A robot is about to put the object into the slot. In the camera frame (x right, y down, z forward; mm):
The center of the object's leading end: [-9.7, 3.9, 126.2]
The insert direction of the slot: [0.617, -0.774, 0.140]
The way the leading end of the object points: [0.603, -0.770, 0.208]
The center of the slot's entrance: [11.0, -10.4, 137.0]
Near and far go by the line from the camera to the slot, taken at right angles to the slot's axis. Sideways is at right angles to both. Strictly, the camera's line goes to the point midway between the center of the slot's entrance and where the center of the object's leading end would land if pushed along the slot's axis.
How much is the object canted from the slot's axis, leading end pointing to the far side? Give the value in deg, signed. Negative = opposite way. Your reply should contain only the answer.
4
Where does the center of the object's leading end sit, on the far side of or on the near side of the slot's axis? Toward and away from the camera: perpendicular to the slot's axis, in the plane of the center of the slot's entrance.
Near side
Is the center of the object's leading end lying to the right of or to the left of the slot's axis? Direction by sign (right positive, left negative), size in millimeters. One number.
-7.4
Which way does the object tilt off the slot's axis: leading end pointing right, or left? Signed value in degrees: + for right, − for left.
0
